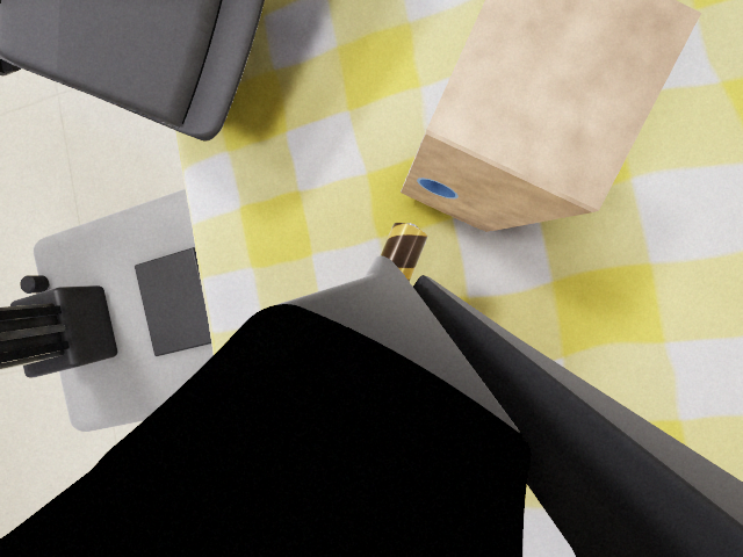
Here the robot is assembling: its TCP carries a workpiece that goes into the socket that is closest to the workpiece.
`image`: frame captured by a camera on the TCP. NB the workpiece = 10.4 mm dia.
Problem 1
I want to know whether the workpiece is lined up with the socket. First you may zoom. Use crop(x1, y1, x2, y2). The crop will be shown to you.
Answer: crop(350, 100, 530, 280)
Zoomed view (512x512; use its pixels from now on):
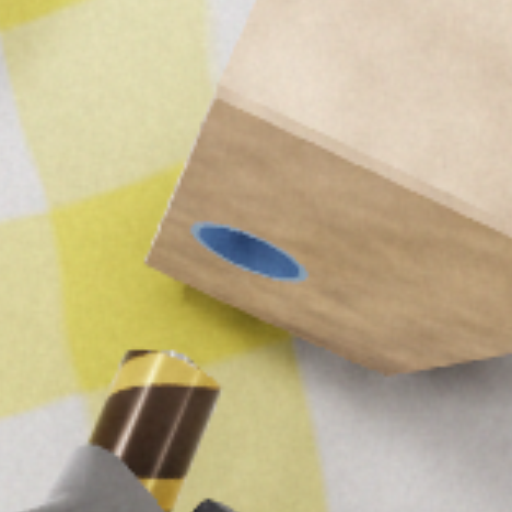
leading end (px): (178, 359)
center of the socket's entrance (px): (248, 253)
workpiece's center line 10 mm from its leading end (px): (140, 451)
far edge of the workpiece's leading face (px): (173, 372)
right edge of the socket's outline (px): (299, 275)
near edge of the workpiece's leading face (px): (183, 344)
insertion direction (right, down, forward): [0.42, -0.91, -0.09]
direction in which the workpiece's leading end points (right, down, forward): [0.38, -0.92, 0.08]
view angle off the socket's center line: 75°
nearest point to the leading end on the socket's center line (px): (191, 375)

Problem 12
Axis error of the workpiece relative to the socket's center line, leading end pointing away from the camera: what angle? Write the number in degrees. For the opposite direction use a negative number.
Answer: 9

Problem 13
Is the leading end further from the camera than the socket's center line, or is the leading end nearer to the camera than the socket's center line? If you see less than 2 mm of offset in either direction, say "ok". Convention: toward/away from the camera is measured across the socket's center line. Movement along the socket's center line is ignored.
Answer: nearer

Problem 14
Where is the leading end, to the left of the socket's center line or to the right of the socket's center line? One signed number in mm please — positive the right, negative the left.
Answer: -2.0

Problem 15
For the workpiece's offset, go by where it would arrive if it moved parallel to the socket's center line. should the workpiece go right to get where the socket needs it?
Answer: yes
